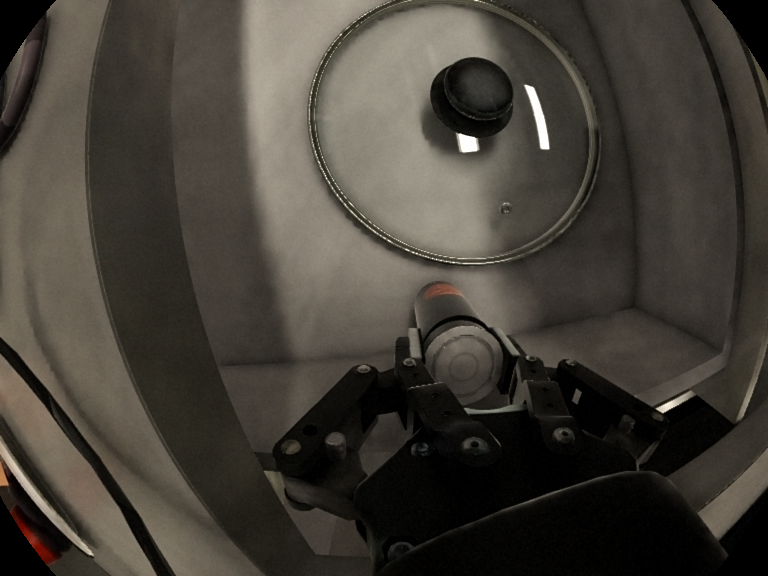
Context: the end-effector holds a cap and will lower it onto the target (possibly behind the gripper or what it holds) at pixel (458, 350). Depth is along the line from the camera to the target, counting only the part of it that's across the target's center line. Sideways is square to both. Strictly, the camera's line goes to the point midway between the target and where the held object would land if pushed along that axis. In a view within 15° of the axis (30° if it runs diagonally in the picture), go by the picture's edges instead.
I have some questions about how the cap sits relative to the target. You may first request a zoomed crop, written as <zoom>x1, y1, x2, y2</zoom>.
<zoom>400, 290, 530, 420</zoom>
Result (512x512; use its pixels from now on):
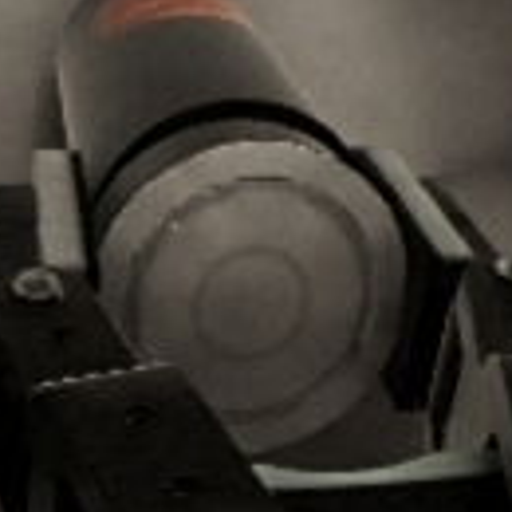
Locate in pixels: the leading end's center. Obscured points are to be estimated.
(230, 271)
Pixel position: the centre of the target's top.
(230, 238)
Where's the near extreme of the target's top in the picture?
(178, 110)
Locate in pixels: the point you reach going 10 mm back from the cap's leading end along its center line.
(247, 297)
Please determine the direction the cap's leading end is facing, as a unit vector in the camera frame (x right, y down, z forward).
[0.03, -0.09, 1.00]
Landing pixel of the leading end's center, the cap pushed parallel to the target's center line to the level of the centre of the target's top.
(219, 243)
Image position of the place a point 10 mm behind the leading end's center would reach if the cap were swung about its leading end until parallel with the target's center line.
(244, 307)
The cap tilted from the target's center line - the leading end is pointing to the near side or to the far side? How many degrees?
far side, 7°
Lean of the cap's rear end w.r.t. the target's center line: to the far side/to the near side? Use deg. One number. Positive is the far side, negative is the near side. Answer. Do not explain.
-7
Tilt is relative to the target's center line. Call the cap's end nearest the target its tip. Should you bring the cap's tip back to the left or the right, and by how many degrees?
The right, 4°
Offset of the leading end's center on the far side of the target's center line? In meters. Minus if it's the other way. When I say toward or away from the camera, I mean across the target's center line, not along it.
0.000
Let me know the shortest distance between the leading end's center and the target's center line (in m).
0.002 m
